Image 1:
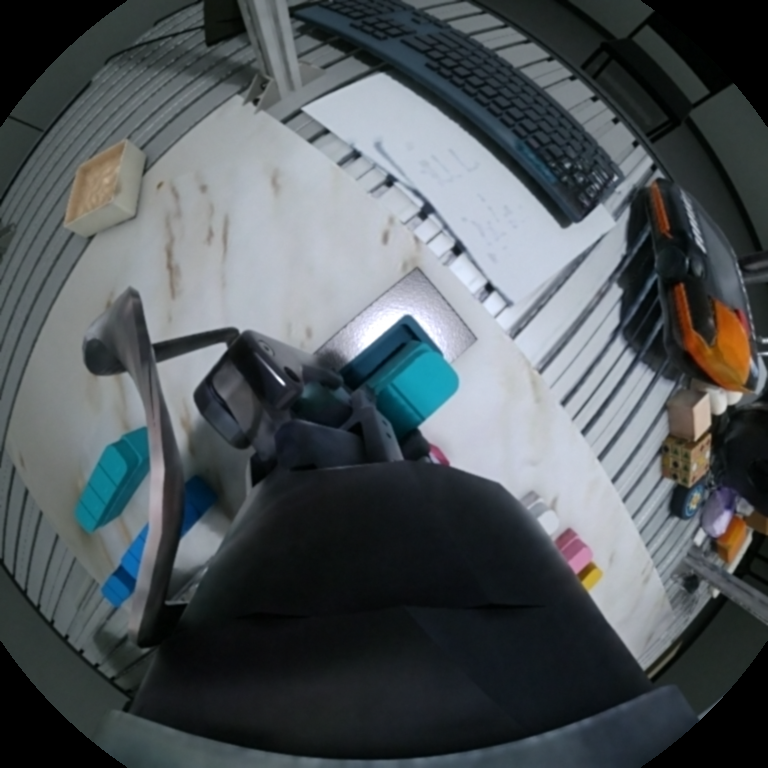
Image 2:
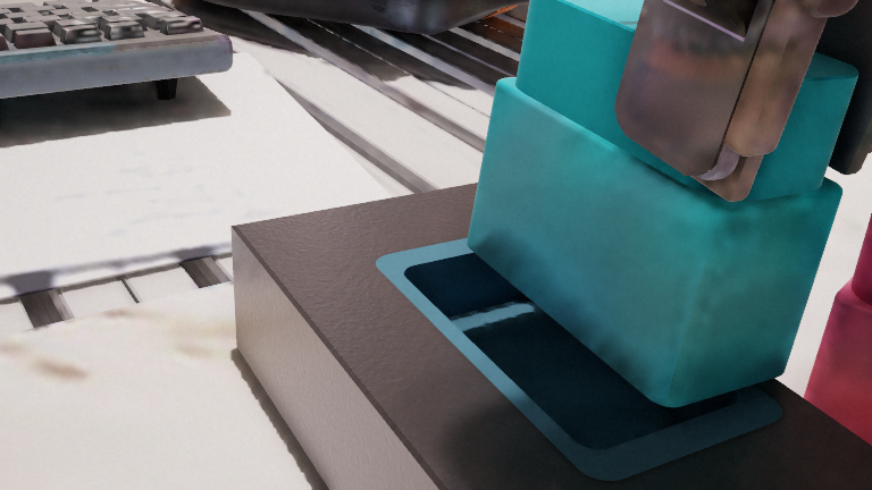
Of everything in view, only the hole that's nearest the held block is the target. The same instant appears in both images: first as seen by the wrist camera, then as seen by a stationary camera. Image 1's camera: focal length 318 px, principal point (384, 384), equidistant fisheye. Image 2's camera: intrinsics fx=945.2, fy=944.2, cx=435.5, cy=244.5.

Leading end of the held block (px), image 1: (394, 385)
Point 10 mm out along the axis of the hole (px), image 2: (562, 283)
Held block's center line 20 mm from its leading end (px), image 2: (634, 212)
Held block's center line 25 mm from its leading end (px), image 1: (399, 391)
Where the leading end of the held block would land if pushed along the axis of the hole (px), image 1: (394, 384)

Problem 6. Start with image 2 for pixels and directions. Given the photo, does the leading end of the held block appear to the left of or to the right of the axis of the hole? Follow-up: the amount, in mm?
10 mm right

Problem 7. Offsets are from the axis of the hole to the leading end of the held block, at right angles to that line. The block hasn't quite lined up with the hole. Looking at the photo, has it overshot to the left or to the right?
It has overshot to the right.
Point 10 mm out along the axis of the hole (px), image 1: (386, 371)
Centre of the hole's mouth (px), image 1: (385, 370)
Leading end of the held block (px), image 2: (612, 302)
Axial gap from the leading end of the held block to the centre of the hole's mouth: 4 mm

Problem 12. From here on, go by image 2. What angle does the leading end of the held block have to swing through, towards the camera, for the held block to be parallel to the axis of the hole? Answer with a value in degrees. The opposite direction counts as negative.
-1
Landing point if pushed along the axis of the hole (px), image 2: (609, 319)
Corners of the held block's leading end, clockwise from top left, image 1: (345, 399), (413, 337), (442, 371), (376, 431)

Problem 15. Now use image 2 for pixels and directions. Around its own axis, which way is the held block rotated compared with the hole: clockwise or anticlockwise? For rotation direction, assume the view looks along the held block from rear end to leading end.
Anticlockwise

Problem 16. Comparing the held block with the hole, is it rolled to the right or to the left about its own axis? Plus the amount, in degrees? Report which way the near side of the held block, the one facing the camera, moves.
2° right

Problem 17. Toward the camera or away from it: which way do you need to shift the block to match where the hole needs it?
Toward

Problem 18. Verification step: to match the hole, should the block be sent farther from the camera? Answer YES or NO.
NO
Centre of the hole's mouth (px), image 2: (557, 327)
